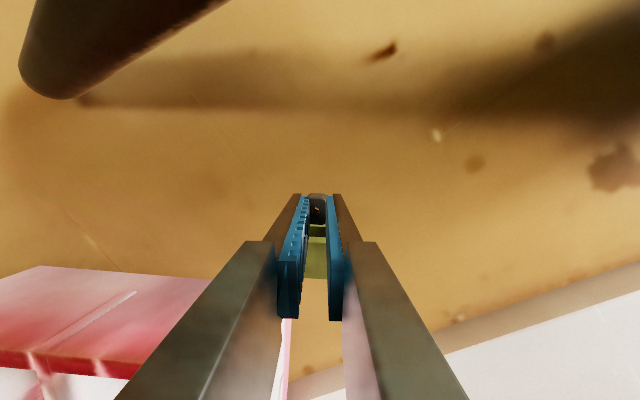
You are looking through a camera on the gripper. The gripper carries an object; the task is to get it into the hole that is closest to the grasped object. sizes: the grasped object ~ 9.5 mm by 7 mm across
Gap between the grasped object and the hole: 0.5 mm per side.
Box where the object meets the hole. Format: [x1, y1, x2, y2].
[260, 180, 370, 290]
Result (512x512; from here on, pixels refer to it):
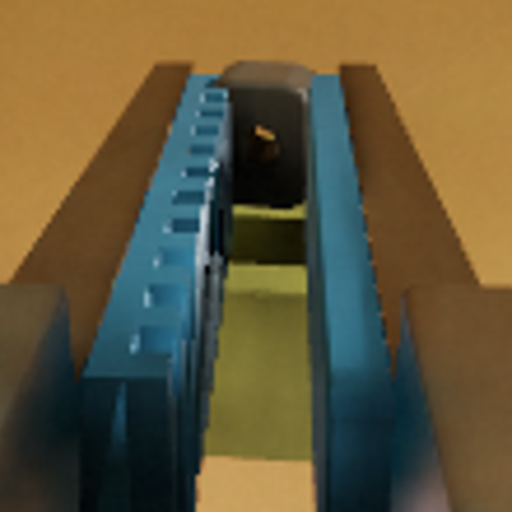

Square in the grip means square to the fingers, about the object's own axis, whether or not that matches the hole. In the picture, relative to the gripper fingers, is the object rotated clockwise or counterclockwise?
It's rotated clockwise.

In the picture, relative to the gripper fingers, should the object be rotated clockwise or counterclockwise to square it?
It should be rotated counterclockwise.

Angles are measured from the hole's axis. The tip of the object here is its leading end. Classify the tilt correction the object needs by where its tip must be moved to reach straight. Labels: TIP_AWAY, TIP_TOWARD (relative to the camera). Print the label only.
TIP_AWAY

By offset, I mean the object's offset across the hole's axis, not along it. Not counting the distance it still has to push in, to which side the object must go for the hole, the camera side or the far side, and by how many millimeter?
To the far side, 6.6 mm.

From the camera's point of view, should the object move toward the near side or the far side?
Toward the far side.
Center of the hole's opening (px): (261, 239)
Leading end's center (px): (265, 193)
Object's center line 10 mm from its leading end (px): (264, 96)
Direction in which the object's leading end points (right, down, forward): [0.00, 0.94, 0.33]
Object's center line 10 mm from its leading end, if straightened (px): (266, 107)
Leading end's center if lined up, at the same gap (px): (263, 153)
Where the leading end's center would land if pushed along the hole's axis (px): (263, 282)
